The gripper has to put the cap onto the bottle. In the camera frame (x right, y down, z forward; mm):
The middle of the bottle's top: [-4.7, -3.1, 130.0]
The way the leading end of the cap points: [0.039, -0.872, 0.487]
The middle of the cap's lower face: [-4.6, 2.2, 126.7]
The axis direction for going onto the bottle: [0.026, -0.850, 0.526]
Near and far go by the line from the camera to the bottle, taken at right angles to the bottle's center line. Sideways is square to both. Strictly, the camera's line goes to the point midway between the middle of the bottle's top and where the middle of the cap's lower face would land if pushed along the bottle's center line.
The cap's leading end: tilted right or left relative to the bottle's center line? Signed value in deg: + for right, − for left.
1
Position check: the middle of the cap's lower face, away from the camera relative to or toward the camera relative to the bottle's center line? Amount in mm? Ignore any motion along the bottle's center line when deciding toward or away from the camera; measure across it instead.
toward, 0.1 mm
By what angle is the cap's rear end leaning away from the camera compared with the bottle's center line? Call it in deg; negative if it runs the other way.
3
